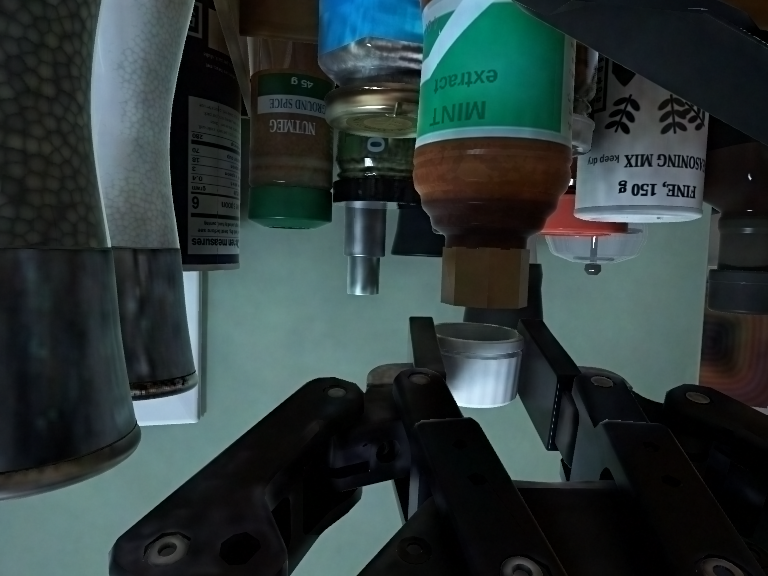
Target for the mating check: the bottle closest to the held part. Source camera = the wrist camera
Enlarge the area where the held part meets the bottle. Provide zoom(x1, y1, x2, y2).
zoom(400, 260, 570, 430)
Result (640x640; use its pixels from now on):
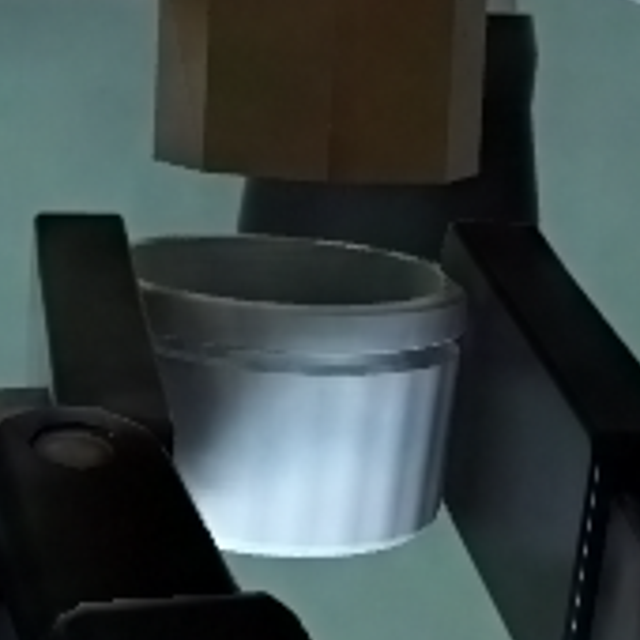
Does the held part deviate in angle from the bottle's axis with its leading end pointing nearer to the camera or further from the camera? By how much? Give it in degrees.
3° nearer
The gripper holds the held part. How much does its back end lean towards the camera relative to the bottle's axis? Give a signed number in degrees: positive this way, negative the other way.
-3
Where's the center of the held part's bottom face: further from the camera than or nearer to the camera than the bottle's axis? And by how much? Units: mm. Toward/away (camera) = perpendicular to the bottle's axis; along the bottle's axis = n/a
Unclear from this view: somewhere between 1.0 mm nearer and 13.0 mm further. I'd look again from closer, or from another side.
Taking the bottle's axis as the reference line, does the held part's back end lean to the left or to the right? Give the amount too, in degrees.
1° left
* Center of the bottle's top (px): (314, 166)
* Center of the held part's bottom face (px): (277, 268)
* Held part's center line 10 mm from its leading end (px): (270, 390)
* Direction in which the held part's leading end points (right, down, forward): [0.04, -0.99, -0.13]
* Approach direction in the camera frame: [0.03, -1.00, -0.07]
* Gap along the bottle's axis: 8.7 mm
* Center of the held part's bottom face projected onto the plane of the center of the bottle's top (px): (282, 160)
